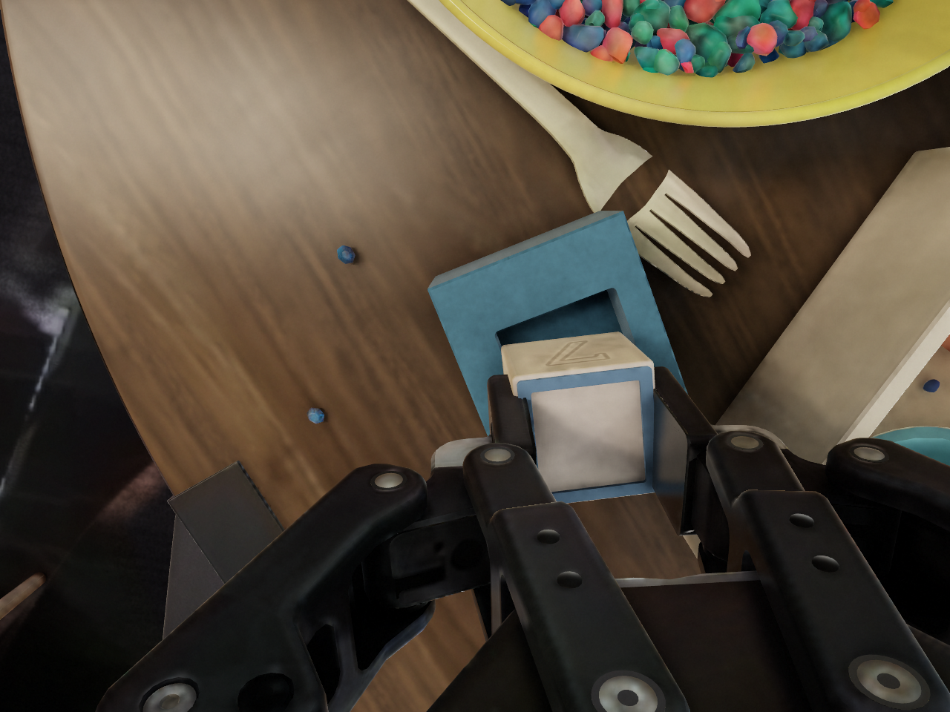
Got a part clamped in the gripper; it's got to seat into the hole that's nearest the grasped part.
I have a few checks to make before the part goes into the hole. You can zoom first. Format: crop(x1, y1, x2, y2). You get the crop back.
crop(390, 210, 720, 540)
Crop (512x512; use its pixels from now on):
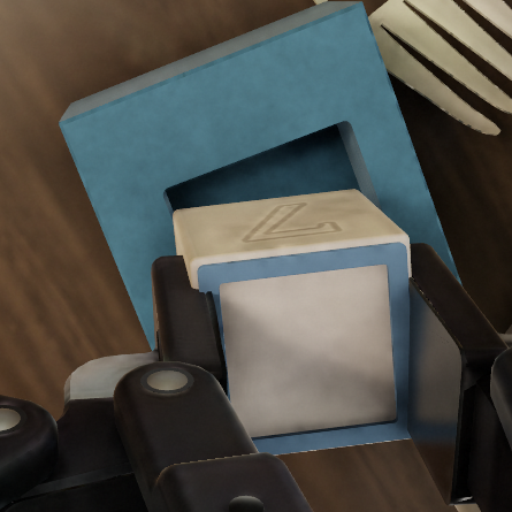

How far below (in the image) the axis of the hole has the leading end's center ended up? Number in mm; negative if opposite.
5

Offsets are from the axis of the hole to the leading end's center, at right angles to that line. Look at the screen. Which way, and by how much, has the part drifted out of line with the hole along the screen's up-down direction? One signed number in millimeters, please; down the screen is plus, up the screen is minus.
+5 mm

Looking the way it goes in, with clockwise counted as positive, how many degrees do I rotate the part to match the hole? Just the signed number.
-15.0

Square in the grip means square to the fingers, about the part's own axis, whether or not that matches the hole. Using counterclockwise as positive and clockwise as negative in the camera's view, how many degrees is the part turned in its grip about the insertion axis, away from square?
+4.2°

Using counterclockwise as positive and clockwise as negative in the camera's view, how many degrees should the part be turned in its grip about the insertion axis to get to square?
-4.2°

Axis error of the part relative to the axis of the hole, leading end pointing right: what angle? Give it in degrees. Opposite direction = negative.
-3.5

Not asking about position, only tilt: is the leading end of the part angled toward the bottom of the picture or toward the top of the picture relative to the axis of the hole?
up

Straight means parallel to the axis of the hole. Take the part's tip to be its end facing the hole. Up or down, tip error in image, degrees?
Up 2.8°

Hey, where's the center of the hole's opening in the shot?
(288, 246)

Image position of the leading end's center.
(273, 288)

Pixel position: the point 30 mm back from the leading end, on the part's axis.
(311, 353)

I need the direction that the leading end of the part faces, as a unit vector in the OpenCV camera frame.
[-0.06, -0.24, 0.97]

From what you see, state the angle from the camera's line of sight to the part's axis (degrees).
19.9°

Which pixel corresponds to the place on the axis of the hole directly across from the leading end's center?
(297, 260)

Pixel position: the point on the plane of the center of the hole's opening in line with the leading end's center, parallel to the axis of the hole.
(265, 272)
